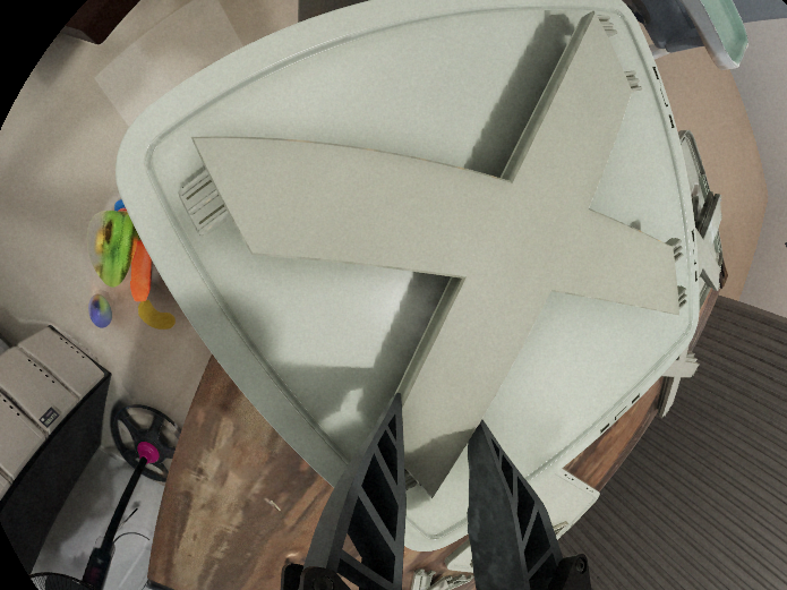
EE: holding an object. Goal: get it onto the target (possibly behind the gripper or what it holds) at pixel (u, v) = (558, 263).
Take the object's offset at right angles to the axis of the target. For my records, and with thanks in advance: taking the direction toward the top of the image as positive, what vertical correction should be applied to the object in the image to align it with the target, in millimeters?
-7.0 mm

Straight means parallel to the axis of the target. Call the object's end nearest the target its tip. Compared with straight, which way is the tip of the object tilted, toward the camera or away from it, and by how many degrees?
Away from the camera, 3°

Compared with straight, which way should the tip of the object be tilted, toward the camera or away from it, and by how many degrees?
Toward the camera, 3°

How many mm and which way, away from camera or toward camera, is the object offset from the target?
28.2 mm toward the camera.

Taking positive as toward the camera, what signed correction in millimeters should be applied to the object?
-28.2 mm

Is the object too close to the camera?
Yes.
